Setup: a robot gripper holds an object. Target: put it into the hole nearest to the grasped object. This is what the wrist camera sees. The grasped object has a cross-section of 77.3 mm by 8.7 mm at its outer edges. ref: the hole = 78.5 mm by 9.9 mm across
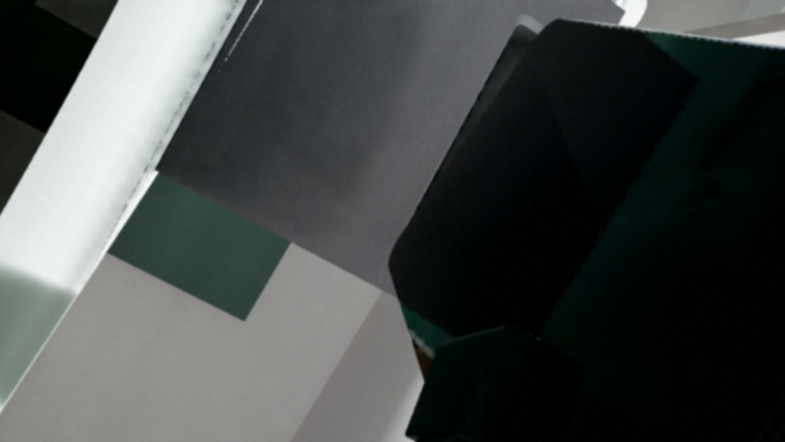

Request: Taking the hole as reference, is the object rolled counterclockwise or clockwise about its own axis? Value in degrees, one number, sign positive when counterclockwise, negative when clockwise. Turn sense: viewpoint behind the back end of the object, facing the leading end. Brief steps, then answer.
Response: Across its leading end, its midline runs from [403, 254] to [553, 36]
Matched to the hole, that would run from [406, 256] to [549, 34]
So it's rolled about 2° clockwise
Final answer: -2
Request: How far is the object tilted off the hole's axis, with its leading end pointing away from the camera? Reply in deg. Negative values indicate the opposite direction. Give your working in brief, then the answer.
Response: Leading end at [475, 149]
50 mm back along its center line: [529, 200]
If it were straight, that would be at [565, 155]
The difference has a component of 29.9 px closer to the camera
At about 4.53 px/mm, that's 29.9 / 4.53 = 6.6 mm
Its back end leans asin(6.6 / 50) = 8° that way, so its leading end points farther from the camera
Final answer: 8
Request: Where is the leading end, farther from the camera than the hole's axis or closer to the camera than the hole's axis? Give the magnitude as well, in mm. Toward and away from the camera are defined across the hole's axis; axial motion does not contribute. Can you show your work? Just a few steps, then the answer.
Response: Leading end at [475, 149], hole at [470, 140]
Gap along the axis ≈ 34.7 mm
Pushed straight in, it lands at [434, 146]
Its miss has a component of 35.7 px closer to the camera
Scale that way ≈ 3.05 px/mm
Offset = 35.7 / 3.05 = 11.7 mm
Final answer: 11.7 mm closer
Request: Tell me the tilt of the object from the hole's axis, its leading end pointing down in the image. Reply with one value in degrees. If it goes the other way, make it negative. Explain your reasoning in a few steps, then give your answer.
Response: Leading end at [475, 149]
50 mm back along its center line: [529, 200]
If it were straight, that would be at [565, 155]
The difference has a component of 46.5 px down in the image
At about 4.96 px/mm, that's 46.5 / 4.96 = 9.4 mm
Its back end leans asin(9.4 / 50) = 11° that way, so its leading end points up in the image
Final answer: -11
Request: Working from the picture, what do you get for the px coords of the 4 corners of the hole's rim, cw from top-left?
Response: [518, 21], [543, 38], [423, 258], [396, 243]
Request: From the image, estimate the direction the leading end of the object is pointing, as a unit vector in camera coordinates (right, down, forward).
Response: [-0.09, -0.31, 0.95]
